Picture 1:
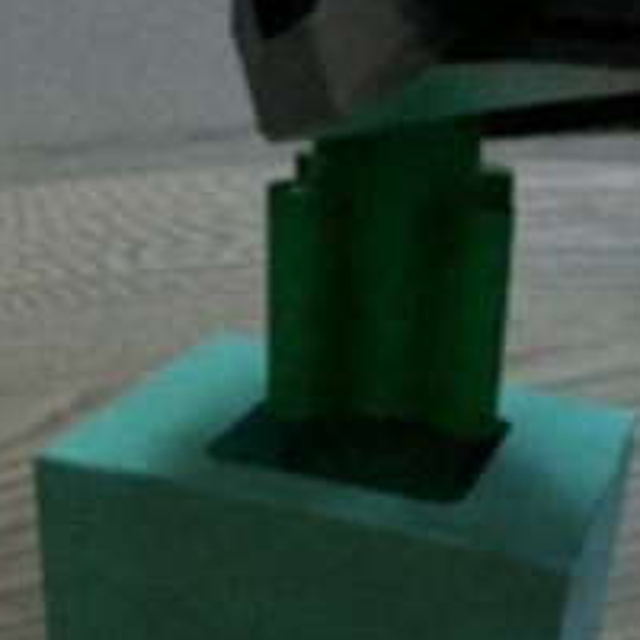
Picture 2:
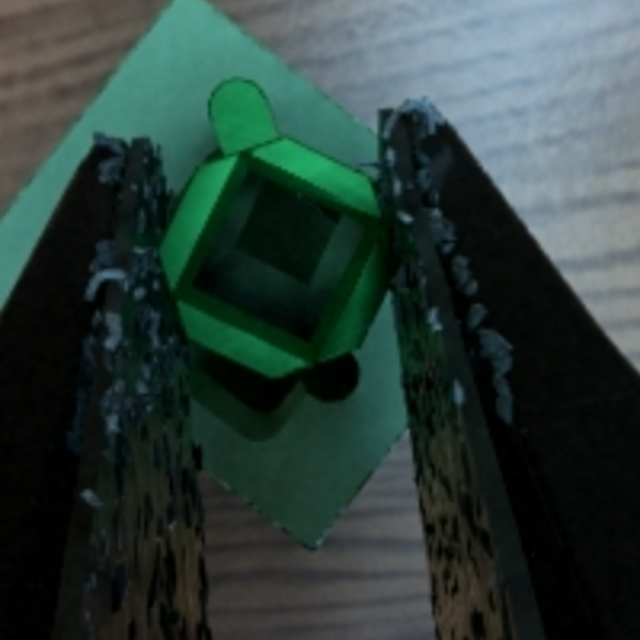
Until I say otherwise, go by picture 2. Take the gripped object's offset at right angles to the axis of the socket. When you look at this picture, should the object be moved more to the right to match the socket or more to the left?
left
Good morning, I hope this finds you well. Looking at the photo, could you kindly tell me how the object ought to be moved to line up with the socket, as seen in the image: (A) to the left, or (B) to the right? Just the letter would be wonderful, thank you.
A
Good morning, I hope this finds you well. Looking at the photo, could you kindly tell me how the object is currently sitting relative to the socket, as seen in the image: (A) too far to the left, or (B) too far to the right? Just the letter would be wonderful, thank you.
B
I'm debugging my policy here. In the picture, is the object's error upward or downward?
Upward
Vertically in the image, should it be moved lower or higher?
Lower
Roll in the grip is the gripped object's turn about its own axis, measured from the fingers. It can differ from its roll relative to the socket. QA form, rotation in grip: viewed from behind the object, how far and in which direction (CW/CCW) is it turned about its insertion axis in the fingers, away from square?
32° CW
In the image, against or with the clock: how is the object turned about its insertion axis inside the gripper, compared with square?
with the clock
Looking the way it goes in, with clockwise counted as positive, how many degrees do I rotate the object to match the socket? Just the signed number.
+12
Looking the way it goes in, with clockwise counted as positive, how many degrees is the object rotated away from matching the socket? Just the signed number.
-12
